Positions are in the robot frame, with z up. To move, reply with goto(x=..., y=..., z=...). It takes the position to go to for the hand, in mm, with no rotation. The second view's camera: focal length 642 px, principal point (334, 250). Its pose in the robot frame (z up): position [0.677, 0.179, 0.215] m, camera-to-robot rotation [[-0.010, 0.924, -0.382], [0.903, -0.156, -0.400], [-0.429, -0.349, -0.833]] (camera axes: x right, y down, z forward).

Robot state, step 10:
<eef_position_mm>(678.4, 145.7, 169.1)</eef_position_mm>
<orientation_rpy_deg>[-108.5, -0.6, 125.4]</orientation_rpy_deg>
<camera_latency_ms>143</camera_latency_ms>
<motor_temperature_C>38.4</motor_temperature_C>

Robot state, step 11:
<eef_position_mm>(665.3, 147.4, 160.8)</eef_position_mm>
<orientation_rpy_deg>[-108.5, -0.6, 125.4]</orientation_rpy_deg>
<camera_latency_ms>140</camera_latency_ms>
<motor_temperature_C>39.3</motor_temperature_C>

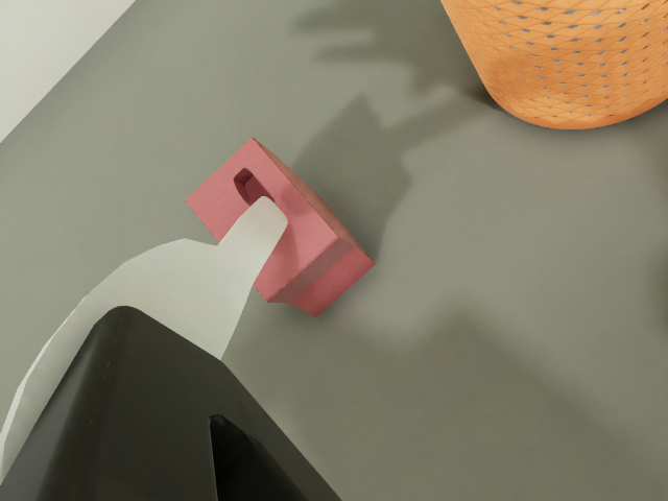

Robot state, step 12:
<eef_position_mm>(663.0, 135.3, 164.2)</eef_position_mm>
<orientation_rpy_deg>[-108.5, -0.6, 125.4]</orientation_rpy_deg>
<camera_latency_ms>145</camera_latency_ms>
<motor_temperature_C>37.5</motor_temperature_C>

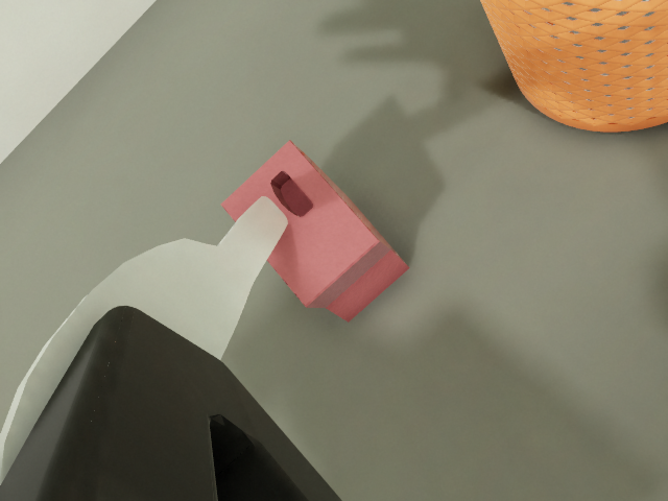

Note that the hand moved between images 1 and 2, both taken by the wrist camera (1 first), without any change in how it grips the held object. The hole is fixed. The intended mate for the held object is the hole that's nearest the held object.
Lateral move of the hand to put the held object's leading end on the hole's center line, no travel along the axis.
goto(x=658.0, y=139.0, z=164.9)
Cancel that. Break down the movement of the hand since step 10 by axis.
(-15.4, -10.4, -4.9)
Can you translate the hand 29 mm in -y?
goto(x=663.0, y=106.3, z=164.2)
